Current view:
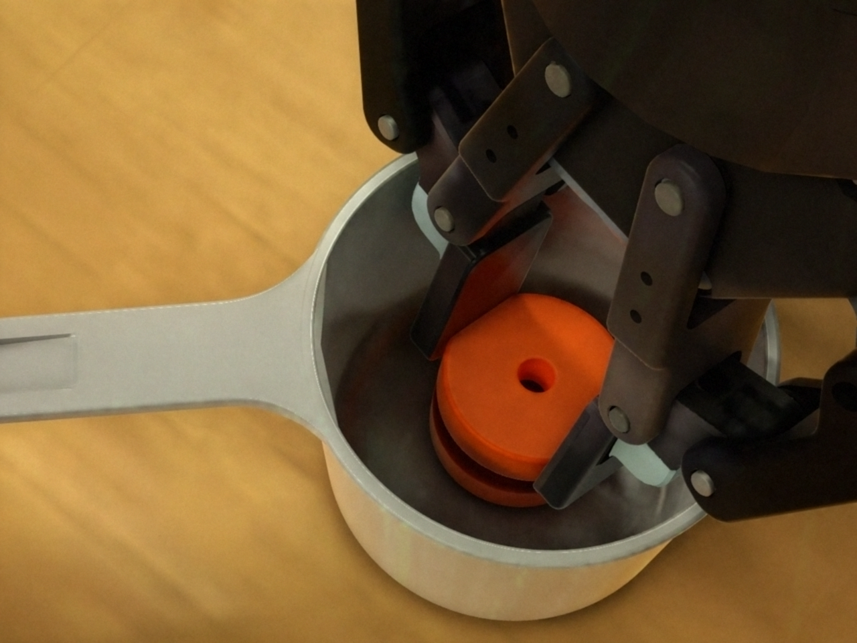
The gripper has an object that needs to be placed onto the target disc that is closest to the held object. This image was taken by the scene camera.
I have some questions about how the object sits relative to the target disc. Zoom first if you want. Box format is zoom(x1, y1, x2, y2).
zoom(310, 260, 640, 590)
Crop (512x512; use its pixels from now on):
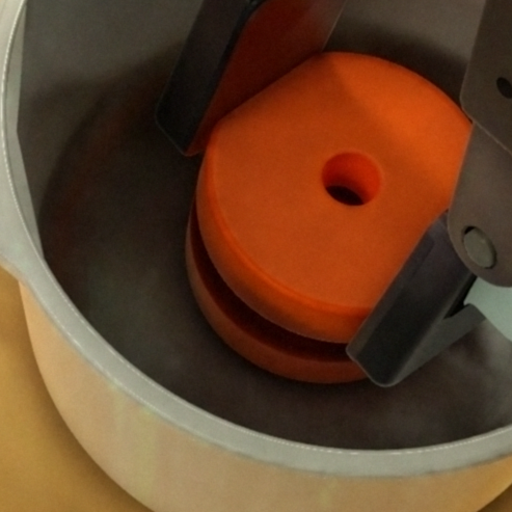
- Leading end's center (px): [337, 212]
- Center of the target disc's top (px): [331, 226]
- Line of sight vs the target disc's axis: 23 degrees
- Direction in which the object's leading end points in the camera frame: [-0.13, 0.46, 0.88]
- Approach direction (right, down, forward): [-0.06, 0.41, 0.91]
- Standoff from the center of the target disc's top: 6 mm
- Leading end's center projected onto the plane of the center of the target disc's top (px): [332, 229]
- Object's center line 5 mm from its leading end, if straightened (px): [341, 197]
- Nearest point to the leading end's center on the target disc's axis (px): [335, 210]

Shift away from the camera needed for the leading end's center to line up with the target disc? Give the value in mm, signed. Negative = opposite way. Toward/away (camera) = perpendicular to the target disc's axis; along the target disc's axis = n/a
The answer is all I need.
0

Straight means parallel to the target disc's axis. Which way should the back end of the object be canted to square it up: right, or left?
It should be canted left.

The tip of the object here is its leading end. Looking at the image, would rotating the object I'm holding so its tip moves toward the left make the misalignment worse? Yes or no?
Yes

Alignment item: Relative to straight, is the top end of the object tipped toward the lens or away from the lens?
The top end is tipped 4° away from the lens.

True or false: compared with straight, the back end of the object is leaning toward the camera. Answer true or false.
false
